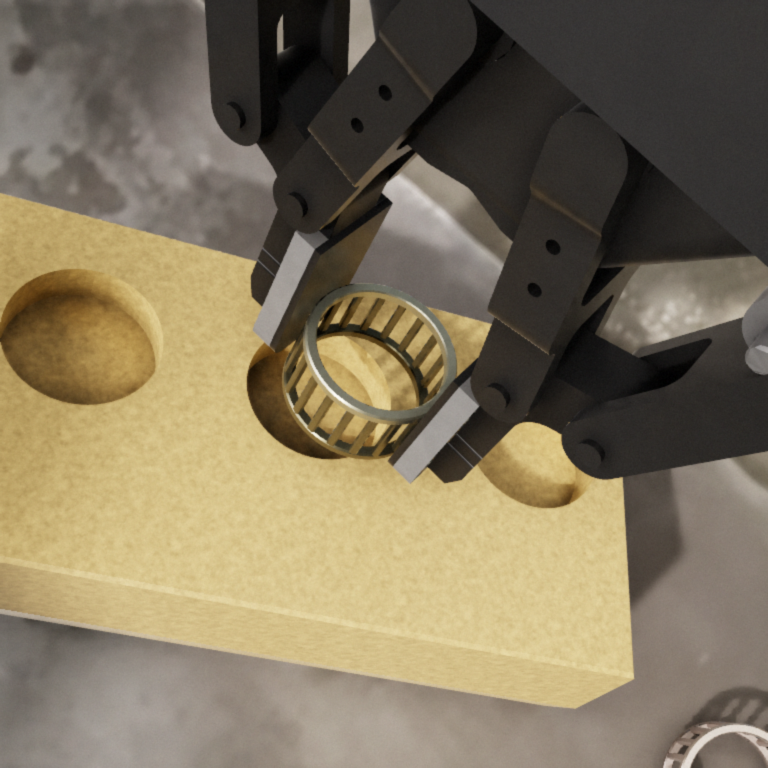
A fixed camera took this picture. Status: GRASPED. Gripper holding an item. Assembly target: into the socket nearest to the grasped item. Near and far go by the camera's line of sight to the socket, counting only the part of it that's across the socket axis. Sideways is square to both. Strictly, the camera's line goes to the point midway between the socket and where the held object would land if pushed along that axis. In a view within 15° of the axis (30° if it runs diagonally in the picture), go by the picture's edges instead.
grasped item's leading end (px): x=355, y=391
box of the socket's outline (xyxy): [246, 327, 390, 459]
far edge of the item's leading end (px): x=386, y=341
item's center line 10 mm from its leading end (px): x=370, y=368
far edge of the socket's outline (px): x=352, y=340
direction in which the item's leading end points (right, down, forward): [-0.34, 0.50, 0.80]
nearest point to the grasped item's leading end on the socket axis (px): x=341, y=356
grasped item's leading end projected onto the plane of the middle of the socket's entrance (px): x=332, y=425
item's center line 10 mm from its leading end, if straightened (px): x=369, y=369
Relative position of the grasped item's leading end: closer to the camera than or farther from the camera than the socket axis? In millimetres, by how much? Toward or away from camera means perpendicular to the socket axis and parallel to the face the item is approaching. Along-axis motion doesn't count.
6.2 mm closer
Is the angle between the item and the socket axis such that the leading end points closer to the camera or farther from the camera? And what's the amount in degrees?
1 degree closer
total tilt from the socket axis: 1 degree
